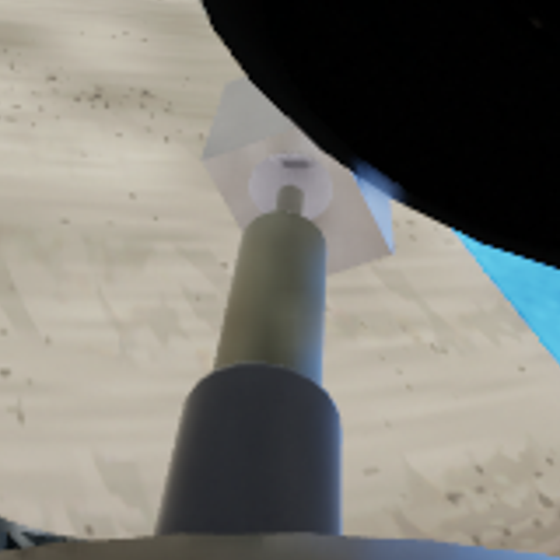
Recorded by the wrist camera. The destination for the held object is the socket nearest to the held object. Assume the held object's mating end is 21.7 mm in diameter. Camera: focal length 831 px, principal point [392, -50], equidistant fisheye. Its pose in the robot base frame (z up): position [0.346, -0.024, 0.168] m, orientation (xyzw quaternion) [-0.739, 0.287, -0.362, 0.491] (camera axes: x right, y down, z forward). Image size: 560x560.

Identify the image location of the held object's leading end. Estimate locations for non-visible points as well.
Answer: [290, 196]
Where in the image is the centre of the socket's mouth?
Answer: [290, 188]
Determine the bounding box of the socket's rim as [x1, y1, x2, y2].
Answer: [249, 152, 332, 222]
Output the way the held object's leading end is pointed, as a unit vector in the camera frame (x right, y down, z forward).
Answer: [-0.05, -0.21, 0.98]
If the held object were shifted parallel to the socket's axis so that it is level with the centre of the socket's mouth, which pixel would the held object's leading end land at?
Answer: [291, 189]
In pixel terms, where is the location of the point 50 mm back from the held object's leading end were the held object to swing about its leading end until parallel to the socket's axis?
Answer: [277, 313]
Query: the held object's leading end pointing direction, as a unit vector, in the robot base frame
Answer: [0.78, 0.62, -0.06]
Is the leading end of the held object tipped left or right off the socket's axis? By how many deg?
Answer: 0°
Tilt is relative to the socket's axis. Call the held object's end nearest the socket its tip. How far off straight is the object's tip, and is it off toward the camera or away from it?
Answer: 4°, away from the camera
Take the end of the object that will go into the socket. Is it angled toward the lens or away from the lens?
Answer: Away from the lens
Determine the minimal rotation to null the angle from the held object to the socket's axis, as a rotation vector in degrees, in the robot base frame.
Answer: [2, -3, 1]
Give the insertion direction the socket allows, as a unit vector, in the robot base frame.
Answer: [0.78, 0.63, 0.00]
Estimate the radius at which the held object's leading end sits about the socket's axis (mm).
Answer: 0.3 mm
